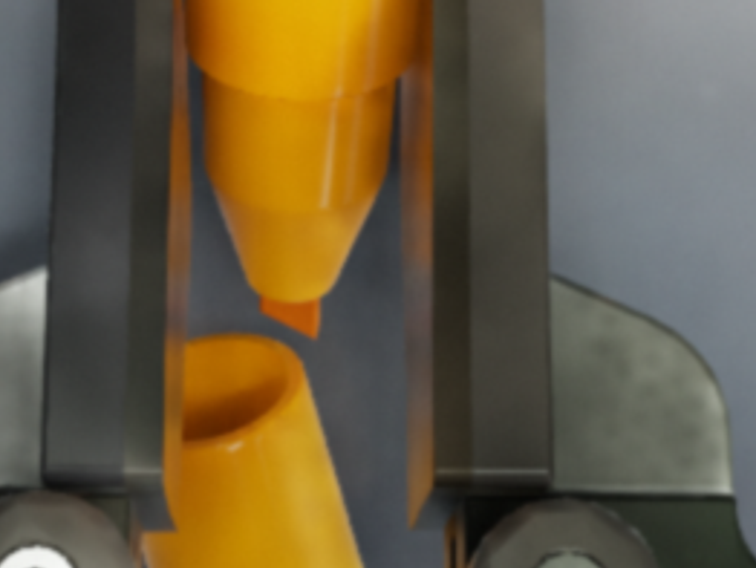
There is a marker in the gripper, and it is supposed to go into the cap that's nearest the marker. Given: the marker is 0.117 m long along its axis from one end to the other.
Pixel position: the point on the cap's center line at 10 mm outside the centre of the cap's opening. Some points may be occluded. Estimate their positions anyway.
[178, 285]
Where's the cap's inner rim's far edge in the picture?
[196, 344]
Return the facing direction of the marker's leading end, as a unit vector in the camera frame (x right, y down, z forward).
[-0.05, 0.78, 0.62]
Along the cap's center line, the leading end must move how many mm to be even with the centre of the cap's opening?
2 mm
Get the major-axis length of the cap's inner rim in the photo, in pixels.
171 px
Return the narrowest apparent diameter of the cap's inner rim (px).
94 px
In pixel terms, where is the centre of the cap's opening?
[206, 389]
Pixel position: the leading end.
[296, 329]
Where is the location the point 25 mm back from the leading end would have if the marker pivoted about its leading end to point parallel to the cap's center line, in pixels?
[230, 50]
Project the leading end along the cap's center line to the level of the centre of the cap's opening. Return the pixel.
[301, 353]
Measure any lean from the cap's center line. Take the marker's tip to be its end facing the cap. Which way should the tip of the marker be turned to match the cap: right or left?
Right
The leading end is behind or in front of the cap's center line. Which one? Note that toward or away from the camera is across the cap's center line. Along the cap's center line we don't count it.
Behind
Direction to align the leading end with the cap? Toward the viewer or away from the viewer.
Toward
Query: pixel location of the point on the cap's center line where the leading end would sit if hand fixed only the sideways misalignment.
[199, 365]
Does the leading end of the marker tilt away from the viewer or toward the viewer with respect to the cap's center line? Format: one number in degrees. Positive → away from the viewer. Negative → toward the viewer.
6.1
